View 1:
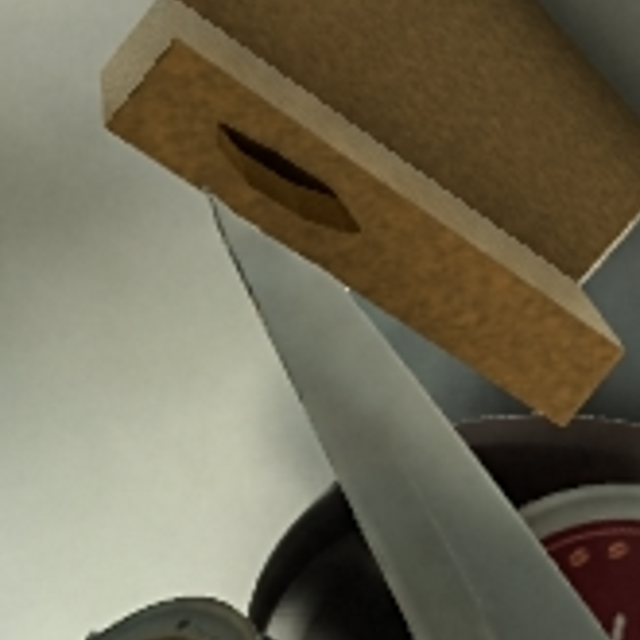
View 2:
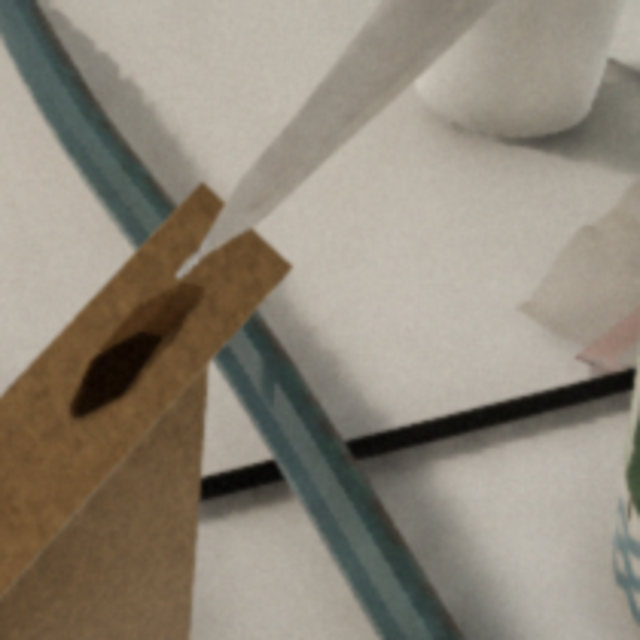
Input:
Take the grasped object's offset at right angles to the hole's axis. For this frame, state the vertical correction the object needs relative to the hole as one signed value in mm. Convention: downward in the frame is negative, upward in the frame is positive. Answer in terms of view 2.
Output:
-3.4 mm
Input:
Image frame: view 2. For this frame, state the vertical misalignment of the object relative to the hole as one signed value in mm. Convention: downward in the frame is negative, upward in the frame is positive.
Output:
+3.4 mm
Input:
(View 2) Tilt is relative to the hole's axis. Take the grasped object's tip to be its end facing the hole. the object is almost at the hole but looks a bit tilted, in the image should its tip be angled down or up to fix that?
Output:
its tip should be angled down.
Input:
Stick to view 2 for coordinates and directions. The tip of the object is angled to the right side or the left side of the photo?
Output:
It is angled to the right side.
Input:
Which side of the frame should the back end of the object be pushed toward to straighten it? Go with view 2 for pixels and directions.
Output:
Right
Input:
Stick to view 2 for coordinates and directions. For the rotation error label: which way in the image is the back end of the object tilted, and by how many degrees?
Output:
Left, 3°
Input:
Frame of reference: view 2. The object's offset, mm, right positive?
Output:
1.7 mm
